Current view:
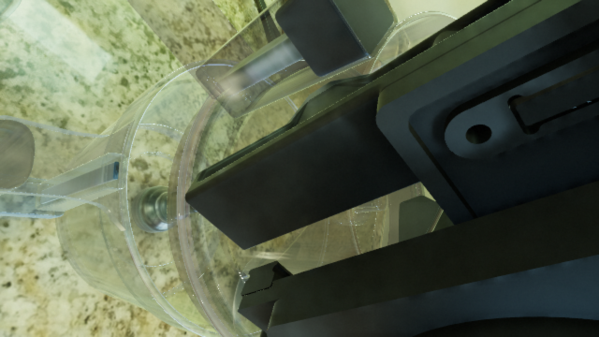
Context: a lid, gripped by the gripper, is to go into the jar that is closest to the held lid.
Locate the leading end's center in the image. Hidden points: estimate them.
(303, 207)

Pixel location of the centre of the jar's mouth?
(252, 193)

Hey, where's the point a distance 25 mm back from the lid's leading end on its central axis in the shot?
(329, 204)

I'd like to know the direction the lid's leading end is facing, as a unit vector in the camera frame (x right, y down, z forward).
[-0.64, 0.13, 0.76]

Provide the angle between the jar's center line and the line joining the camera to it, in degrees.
46

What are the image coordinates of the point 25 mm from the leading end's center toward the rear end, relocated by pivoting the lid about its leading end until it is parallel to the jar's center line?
(334, 203)

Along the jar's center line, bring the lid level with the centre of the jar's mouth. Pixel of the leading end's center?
(254, 213)

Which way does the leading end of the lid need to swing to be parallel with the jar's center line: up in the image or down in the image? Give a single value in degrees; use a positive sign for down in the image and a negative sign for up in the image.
1

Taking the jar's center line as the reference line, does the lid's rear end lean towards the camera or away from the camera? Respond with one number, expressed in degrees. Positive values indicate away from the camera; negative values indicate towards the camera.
-12

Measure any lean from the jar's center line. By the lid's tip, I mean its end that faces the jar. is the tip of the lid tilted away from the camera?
yes

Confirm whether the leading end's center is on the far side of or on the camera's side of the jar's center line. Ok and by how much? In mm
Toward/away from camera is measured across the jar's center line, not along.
0.9 mm to the camera's side

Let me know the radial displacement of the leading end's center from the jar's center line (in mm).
14.6
